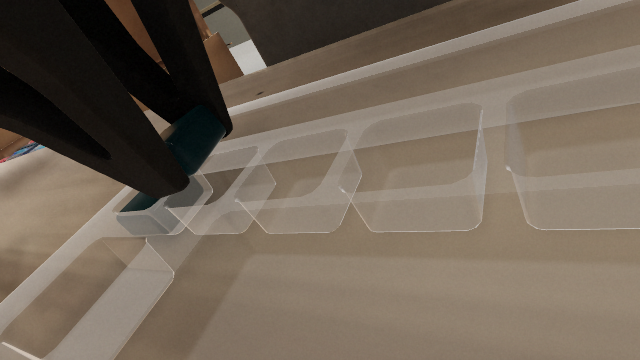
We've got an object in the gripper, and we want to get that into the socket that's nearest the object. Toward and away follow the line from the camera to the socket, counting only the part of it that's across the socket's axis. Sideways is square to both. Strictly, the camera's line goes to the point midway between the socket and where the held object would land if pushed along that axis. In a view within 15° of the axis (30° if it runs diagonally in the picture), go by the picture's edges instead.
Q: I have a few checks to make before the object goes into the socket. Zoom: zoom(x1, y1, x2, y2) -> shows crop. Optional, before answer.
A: zoom(90, 50, 290, 250)
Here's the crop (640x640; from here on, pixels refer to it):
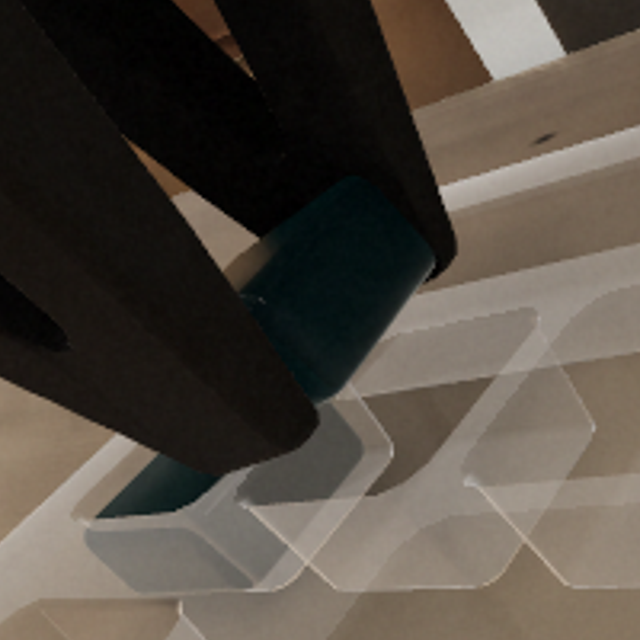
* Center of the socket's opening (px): [387, 404]
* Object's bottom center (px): [329, 361]
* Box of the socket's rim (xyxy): [221, 304, 551, 506]
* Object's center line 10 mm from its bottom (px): [235, 273]
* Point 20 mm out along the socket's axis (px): [229, 205]
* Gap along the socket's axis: 5.1 mm
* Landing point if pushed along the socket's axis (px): [366, 407]
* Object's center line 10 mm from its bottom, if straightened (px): [251, 264]

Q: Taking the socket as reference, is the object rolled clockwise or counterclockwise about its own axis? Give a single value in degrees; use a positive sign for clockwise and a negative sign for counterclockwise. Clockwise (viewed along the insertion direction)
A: -9

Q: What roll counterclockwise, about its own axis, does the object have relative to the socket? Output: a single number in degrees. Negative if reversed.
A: +9

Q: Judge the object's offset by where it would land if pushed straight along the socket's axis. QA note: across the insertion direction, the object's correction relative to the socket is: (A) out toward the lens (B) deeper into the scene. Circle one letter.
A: A

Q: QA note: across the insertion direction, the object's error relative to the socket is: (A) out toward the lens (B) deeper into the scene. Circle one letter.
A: B

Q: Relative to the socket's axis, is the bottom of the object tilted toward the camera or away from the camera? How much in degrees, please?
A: Toward, 7 degrees

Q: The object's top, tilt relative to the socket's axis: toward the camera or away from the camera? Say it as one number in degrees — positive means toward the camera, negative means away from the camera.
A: -7

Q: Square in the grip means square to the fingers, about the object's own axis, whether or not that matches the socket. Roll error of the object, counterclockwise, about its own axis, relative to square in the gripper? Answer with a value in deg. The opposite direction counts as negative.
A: +11

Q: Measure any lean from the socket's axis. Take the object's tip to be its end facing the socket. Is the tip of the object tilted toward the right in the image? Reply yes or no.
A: yes

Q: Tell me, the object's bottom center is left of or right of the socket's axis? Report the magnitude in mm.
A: Left, 1.5 mm
